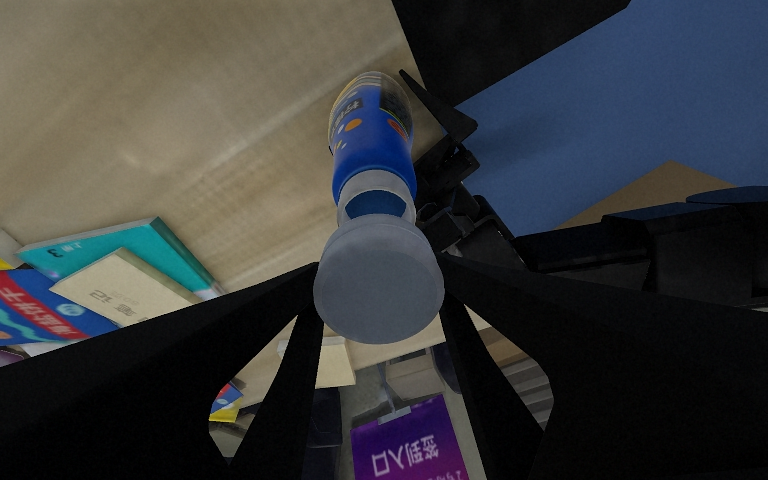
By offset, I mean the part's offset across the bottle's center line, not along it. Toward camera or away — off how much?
3.2 mm away from the camera.
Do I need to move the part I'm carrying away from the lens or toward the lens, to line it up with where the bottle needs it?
I need to move it toward the lens.
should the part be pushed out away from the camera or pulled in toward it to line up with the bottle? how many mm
pulled in toward the camera, 3.2 mm
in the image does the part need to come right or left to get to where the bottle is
right
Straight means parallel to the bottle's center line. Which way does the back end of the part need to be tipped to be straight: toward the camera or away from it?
The back end needs to be tipped away from the camera.
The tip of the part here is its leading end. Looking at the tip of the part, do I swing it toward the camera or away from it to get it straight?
Toward
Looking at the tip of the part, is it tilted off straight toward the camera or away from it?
Away
